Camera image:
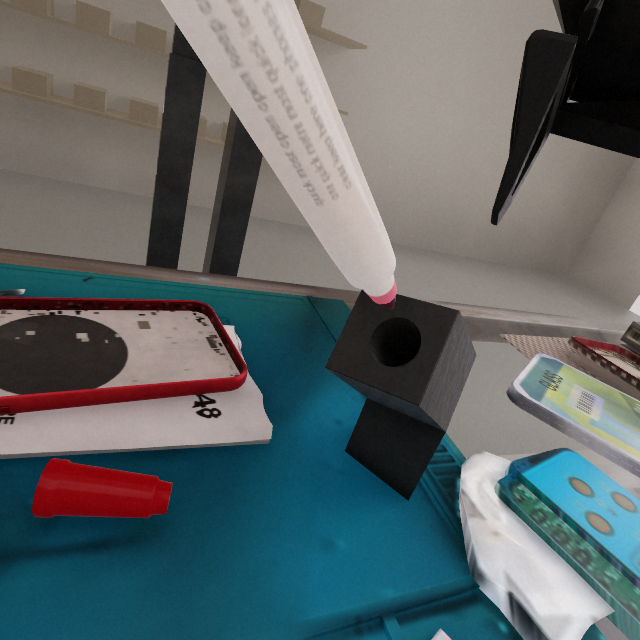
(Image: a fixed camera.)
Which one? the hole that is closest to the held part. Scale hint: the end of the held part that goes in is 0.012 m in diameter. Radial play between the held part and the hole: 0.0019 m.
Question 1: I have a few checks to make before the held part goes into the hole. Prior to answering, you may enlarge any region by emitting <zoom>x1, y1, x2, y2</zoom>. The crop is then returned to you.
<zoom>290, 210, 480, 400</zoom>
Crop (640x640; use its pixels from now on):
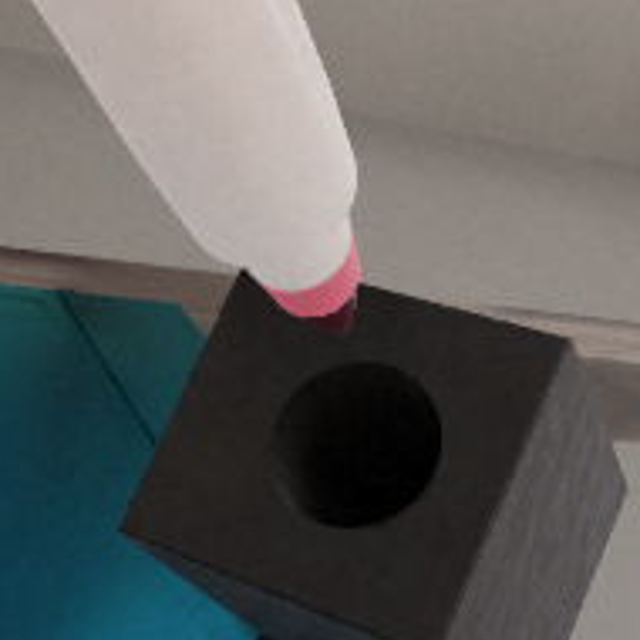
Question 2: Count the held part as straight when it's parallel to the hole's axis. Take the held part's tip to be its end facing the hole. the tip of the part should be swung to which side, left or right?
right
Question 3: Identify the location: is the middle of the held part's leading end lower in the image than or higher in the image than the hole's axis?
higher
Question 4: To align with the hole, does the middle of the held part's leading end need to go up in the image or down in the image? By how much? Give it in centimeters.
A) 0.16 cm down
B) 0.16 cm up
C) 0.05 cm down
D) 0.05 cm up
A
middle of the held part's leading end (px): (340, 324)
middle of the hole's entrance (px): (353, 443)
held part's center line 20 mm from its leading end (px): (275, 200)
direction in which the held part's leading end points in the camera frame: [0.36, 0.38, 0.85]
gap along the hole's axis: 2.05 cm
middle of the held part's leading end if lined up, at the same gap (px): (281, 353)
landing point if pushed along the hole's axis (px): (405, 418)
